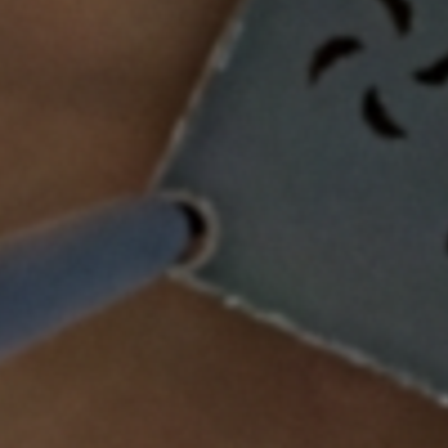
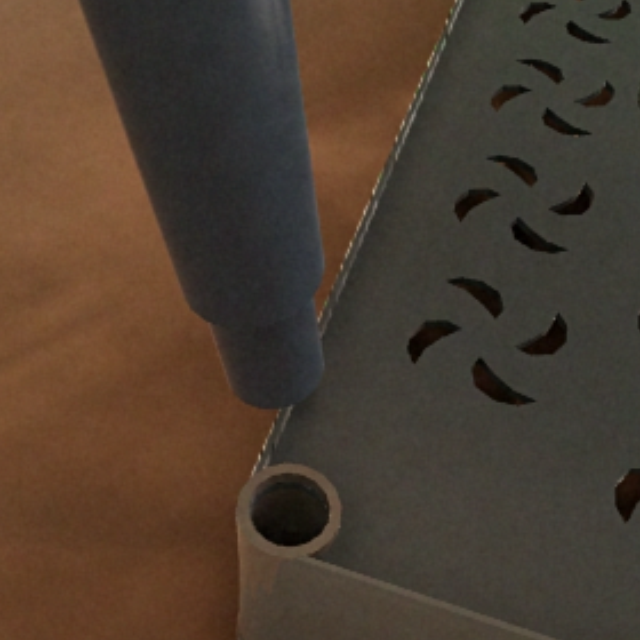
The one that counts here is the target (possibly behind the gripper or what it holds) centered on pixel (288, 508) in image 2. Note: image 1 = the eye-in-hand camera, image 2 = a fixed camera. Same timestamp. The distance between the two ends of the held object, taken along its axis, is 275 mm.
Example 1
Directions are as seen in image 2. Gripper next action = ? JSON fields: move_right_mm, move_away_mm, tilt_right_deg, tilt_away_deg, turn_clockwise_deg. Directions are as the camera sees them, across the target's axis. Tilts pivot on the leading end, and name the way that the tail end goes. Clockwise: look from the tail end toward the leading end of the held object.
{"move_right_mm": 2.6, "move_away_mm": -3.1, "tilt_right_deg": 9, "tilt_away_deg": 2, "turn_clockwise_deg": 0}
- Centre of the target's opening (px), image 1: [175, 233]
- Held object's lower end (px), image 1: [154, 230]
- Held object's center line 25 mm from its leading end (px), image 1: [124, 243]
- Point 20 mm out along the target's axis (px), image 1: [169, 242]
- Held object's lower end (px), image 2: [275, 368]
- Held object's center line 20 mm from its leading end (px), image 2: [248, 259]
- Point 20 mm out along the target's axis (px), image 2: [292, 441]
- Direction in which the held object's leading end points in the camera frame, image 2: [0.15, 0.55, 0.82]
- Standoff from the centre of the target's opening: 32.3 mm
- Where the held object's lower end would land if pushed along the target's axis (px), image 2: [273, 491]
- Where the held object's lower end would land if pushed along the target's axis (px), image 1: [164, 215]
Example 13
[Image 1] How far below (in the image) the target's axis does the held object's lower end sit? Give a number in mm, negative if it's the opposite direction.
-3.4
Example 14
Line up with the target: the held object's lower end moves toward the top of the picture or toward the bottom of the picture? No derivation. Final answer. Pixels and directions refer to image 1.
Down
